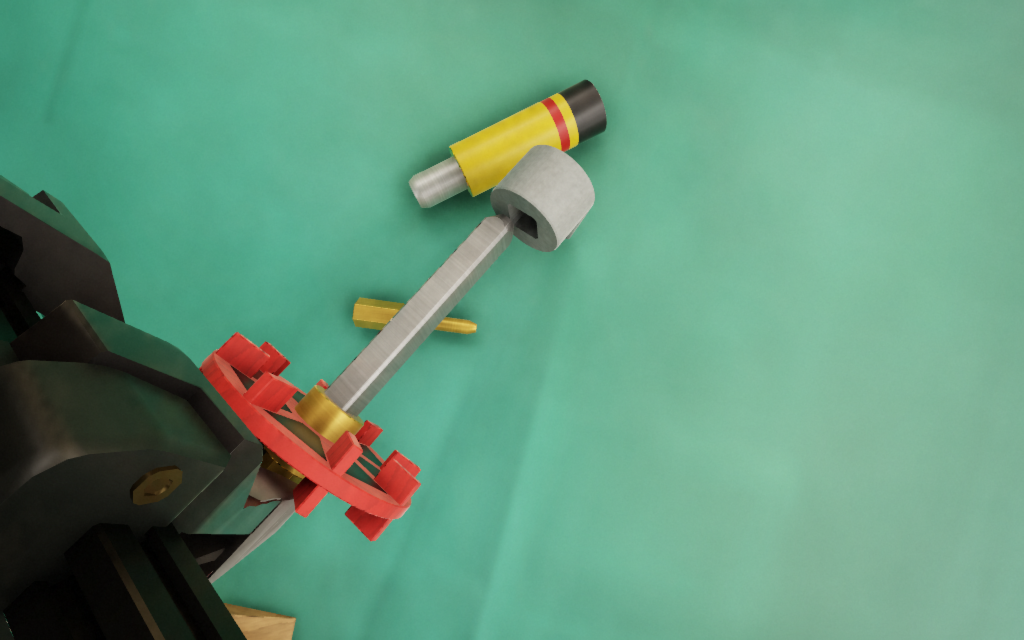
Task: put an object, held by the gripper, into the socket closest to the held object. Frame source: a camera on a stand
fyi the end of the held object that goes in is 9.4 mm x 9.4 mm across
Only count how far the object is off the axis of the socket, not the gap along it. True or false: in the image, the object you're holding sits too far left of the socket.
True
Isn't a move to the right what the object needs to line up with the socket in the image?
Yes
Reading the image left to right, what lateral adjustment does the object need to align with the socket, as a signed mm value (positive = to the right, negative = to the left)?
+4.0 mm
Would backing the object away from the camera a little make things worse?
Yes
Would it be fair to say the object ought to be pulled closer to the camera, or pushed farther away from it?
pulled
